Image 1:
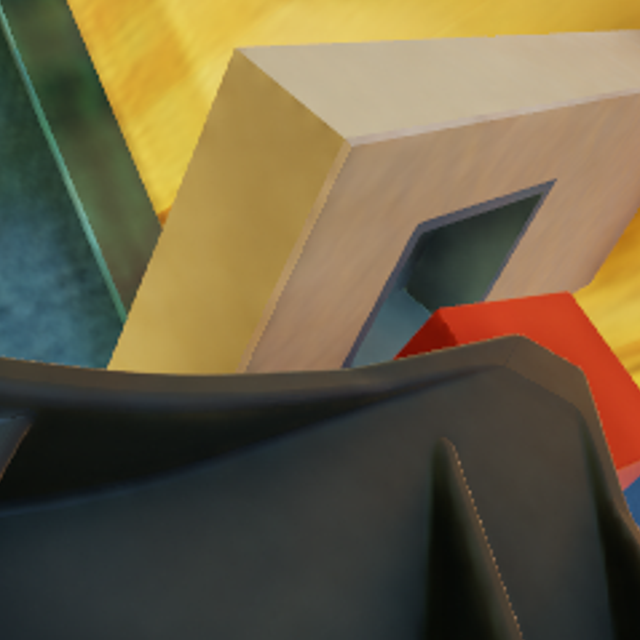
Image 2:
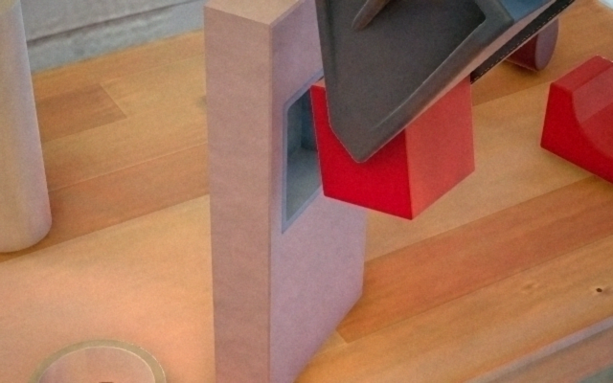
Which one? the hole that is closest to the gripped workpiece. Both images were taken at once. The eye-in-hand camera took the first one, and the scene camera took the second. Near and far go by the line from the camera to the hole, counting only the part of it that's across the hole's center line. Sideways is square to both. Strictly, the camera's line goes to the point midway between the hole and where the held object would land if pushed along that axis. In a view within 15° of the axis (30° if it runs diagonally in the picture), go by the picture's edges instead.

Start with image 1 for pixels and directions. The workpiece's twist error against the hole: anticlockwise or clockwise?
The twist error is clockwise.

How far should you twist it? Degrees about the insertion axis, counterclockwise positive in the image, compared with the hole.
+2.4

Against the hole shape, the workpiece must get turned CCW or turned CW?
CCW

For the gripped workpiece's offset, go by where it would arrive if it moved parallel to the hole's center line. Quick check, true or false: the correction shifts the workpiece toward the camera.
False

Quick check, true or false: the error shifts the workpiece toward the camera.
True

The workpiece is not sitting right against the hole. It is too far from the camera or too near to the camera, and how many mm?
Too near to the camera, by 7 mm.

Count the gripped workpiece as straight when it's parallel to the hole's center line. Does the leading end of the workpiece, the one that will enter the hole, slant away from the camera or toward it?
away

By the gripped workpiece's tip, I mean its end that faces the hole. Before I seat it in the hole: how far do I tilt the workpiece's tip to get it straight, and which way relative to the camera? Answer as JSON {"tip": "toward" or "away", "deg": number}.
{"tip": "toward", "deg": 4.0}

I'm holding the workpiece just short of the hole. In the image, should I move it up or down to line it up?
up

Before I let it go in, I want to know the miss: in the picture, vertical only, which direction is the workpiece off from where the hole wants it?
Down

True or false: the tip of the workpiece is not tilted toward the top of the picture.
False
